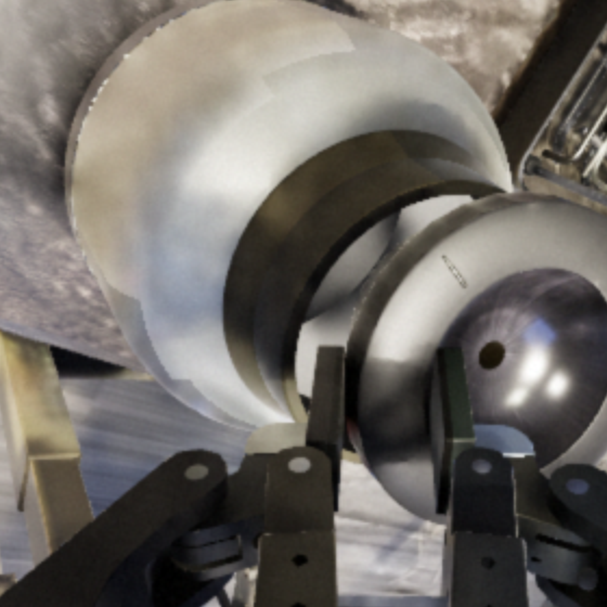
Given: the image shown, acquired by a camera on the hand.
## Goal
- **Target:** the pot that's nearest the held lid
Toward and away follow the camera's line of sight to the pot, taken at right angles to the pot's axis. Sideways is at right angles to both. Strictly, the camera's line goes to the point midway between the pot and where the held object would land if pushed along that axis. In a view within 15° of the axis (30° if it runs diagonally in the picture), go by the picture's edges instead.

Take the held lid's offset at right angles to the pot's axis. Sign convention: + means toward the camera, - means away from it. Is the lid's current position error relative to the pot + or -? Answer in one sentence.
The error is +.

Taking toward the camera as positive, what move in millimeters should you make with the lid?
-5.2 mm

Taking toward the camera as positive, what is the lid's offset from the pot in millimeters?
5.2 mm

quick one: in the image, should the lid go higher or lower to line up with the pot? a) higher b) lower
b

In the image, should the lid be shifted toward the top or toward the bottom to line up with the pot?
Toward the bottom

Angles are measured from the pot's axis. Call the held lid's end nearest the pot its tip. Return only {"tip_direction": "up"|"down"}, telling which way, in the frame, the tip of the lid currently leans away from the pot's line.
{"tip_direction": "down"}

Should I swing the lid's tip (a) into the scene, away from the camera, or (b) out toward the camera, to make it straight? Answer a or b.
b

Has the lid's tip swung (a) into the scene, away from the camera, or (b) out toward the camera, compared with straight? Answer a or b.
a

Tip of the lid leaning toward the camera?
No
